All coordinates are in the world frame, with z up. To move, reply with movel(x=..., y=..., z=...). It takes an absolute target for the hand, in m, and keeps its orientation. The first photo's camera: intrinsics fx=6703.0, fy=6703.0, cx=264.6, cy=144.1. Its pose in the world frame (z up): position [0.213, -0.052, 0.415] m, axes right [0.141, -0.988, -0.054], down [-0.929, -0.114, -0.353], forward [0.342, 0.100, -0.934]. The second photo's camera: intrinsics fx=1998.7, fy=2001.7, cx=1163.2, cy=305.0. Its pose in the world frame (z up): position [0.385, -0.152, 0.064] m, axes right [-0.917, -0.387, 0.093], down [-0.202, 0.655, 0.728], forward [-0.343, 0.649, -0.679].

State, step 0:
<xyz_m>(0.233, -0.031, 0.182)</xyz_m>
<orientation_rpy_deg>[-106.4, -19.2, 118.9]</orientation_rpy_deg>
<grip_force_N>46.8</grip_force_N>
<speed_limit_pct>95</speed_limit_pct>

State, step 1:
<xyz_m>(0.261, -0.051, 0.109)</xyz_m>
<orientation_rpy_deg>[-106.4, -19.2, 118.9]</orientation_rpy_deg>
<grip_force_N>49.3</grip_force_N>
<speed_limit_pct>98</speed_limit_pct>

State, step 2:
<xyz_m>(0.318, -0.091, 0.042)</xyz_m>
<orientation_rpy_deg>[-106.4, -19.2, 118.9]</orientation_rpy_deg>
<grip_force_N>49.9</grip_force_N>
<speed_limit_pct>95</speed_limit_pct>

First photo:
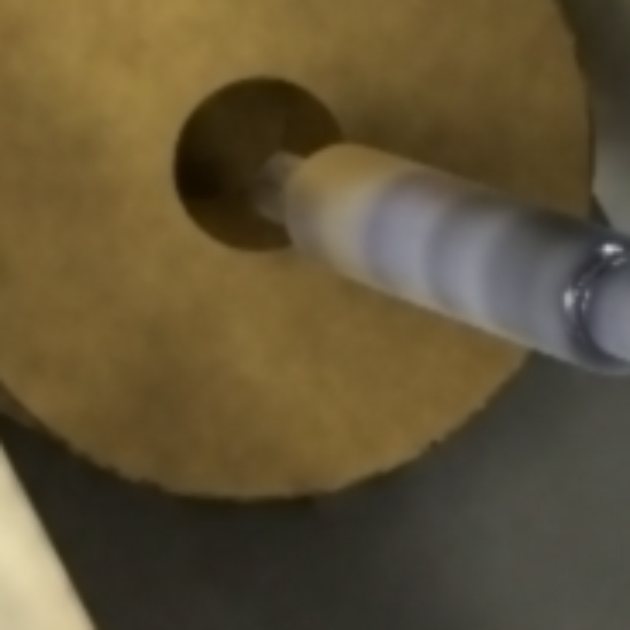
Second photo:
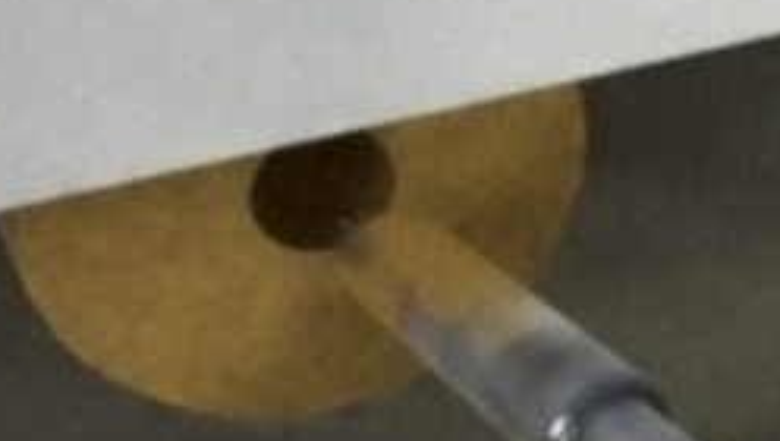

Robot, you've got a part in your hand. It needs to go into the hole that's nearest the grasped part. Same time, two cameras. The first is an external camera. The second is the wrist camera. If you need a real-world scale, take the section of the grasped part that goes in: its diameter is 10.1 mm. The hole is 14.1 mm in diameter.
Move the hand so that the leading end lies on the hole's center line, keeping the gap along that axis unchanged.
movel(x=0.318, y=-0.091, z=0.042)
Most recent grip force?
49.9 N
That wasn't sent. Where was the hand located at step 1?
(0.261, -0.051, 0.109)
